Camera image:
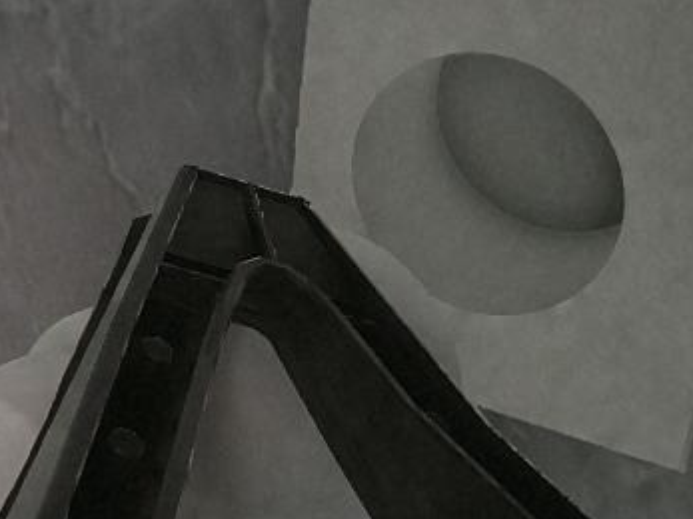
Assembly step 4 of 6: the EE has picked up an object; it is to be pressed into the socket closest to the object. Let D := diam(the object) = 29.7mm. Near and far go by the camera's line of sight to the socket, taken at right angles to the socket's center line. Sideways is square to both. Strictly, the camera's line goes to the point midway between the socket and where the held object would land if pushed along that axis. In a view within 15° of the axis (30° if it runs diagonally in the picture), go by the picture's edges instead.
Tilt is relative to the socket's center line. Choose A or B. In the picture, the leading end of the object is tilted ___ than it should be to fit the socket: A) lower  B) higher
A

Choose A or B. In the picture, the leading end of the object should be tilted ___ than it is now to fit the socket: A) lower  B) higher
B

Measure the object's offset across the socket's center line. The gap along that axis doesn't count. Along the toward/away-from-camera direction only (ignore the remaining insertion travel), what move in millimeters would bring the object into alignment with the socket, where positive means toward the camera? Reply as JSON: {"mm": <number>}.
{"mm": 4.0}

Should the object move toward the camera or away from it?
toward

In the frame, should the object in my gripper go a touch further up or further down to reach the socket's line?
up

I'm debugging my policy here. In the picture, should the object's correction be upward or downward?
Upward

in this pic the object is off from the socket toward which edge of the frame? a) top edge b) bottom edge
b
